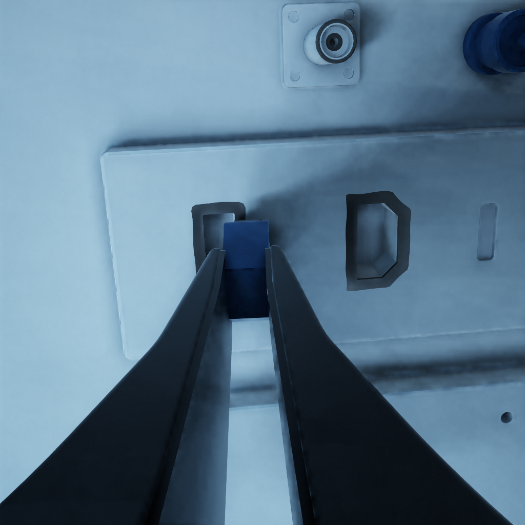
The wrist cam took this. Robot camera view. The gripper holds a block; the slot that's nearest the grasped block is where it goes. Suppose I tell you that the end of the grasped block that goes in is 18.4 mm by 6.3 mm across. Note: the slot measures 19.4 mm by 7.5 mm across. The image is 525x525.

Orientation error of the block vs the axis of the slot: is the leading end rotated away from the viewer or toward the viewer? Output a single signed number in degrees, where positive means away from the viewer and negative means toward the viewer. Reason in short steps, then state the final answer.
Leading end at (250, 259)
20 mm back along its center line: (247, 283)
If it were straight, that would be at (258, 288)
The difference has a component of 7.1 px toward the viewer
At about 4.79 px/mm, that's 7.1 / 4.79 = 1.5 mm
Its back end leans asin(1.5 / 20) = 4° that way, so its leading end points away from the viewer
Answer: 4

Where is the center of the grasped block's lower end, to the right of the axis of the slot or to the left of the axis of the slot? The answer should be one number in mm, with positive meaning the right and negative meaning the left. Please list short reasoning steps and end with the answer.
Leading end at (250, 259), slot at (221, 254)
Gap along the axis ≈ 2.9 mm
Pushed straight in, it lands at (249, 255)
Its miss has a component of 27.1 px to the right
Scale that way ≈ 4.31 px/mm
Offset = 27.1 / 4.31 = 6.3 mm
Answer: 6.3

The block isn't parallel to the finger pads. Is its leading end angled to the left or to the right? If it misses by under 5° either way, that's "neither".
neither

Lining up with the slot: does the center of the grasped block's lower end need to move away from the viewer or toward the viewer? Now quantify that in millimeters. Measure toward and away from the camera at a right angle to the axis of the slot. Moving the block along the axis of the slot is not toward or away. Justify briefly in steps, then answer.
Leading end at (250, 259), slot at (221, 254)
Gap along the axis ≈ 2.9 mm
Pushed straight in, it lands at (249, 255)
Its miss has a component of 6.9 px away from the viewer
Scale that way ≈ 4.12 px/mm
Offset = 6.9 / 4.12 = 1.7 mm
Answer: Toward, 1.7 mm

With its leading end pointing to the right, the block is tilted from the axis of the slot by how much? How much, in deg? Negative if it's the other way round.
5

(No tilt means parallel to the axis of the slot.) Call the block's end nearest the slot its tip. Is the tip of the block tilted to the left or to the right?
The tip is tilted to the right.
